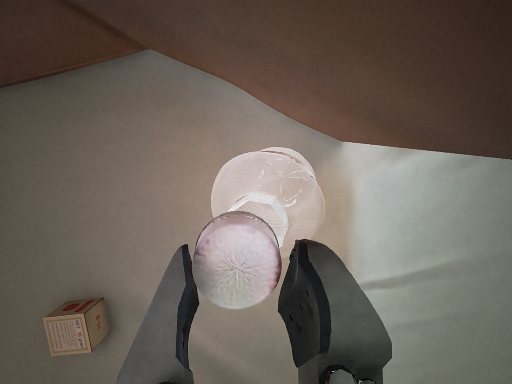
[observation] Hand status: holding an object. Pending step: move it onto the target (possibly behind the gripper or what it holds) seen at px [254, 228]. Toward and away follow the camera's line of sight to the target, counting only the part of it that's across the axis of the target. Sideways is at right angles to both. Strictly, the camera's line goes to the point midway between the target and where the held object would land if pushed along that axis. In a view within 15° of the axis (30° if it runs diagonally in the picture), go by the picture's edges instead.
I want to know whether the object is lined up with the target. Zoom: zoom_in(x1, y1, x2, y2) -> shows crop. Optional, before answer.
zoom_in(160, 160, 340, 340)
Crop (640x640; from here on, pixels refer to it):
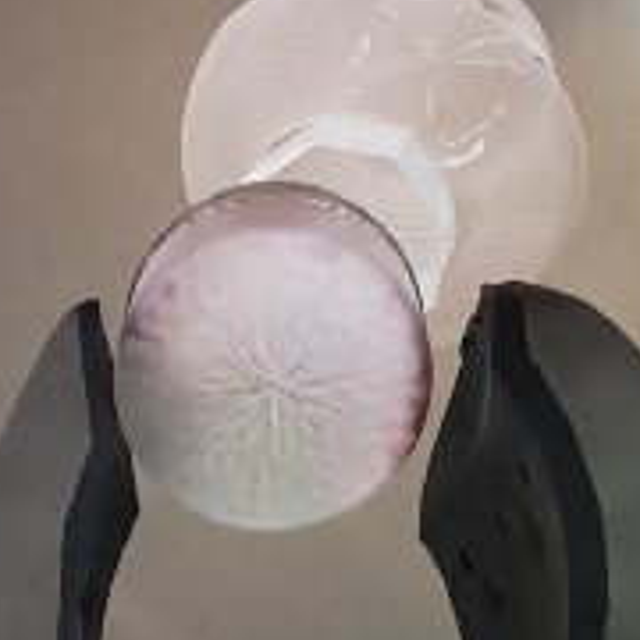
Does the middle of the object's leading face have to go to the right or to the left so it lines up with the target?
Right
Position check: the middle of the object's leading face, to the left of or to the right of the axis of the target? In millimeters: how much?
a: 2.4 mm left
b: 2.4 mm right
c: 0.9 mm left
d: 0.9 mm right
a
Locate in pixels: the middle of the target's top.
[337, 243]
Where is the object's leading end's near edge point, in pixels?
[336, 192]
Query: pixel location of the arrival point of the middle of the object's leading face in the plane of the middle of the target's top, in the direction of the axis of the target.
[288, 301]
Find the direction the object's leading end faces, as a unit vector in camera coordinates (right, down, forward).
[-0.07, -0.11, 0.99]
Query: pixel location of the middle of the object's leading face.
[275, 327]
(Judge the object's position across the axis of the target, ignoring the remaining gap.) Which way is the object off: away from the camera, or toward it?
away
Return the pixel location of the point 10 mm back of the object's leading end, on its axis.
[277, 353]
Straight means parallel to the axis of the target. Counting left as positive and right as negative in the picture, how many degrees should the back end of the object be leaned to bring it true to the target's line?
8.2°
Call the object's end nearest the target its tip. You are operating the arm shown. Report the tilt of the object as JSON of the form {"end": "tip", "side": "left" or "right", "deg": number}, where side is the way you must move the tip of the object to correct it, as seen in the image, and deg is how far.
{"end": "tip", "side": "right", "deg": 8.2}
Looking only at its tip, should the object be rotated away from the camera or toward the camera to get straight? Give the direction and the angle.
Toward the camera, 4.6°
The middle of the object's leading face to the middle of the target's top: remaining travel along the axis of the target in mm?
Hard to tell from nearly end-on: probably 2 to 19 mm. A look from the side would help.
